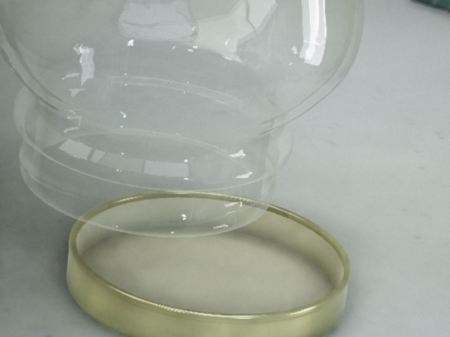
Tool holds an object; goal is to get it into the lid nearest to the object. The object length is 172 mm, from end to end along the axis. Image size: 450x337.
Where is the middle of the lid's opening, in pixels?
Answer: (211, 249)
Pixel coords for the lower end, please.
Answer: (146, 182)
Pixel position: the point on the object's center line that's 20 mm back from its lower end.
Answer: (156, 102)
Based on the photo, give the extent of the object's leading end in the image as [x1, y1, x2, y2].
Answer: [19, 130, 270, 239]
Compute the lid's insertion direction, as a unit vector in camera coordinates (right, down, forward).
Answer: [-0.14, 0.90, 0.42]
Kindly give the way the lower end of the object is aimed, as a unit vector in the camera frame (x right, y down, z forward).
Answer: [-0.15, 0.89, 0.43]
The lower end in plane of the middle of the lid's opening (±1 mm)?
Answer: No
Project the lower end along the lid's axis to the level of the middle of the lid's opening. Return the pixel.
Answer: (140, 234)
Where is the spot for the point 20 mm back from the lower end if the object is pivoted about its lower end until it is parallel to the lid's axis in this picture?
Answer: (155, 102)
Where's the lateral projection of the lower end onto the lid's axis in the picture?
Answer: (217, 197)
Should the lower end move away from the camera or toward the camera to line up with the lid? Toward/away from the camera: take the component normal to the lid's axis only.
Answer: Toward
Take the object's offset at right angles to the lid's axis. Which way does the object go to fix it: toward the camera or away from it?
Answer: Toward the camera, 3.6 mm.
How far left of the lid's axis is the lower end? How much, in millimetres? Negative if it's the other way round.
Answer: 16.7
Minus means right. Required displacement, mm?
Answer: -16.7 mm
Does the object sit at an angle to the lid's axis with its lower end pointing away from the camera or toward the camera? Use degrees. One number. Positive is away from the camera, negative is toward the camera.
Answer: 0
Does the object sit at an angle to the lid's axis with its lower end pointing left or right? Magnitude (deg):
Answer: 1 degree left
